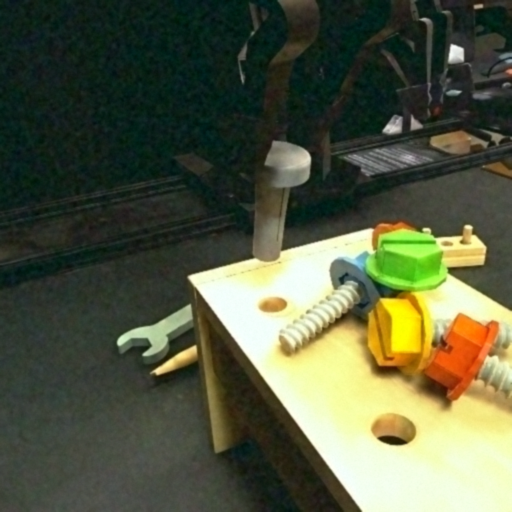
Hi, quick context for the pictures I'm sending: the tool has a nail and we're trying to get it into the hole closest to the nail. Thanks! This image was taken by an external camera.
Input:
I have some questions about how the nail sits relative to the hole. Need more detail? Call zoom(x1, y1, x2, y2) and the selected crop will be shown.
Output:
zoom(160, 180, 360, 380)
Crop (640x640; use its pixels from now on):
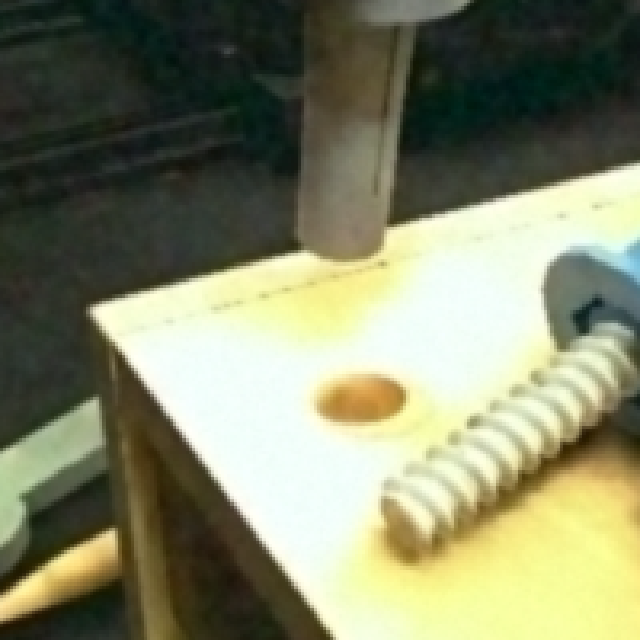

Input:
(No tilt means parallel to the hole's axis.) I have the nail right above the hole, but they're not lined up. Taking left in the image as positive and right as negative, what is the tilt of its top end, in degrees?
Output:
-7°

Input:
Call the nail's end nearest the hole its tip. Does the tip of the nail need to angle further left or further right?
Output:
Further right

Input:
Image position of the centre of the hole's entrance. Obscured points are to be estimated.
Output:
(359, 398)

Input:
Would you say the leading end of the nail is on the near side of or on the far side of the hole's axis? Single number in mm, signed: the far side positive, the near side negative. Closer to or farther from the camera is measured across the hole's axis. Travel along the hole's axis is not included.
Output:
+11.0

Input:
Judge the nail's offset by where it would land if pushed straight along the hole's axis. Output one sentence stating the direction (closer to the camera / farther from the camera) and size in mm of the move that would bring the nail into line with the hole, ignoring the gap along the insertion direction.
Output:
Move it 11.0 mm closer to the camera.

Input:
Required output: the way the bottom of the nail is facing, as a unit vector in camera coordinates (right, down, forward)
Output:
[-0.07, 0.84, 0.54]

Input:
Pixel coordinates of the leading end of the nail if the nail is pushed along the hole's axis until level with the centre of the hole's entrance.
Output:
(347, 363)

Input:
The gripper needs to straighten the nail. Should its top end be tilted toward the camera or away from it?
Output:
away

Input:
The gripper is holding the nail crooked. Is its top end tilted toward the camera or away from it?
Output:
toward

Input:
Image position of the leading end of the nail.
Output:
(340, 238)

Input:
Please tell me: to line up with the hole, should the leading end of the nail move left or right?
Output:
right

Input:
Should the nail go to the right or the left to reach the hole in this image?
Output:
The right

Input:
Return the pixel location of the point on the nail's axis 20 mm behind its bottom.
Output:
(350, 128)

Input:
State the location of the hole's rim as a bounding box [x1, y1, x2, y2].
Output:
[310, 373, 407, 424]
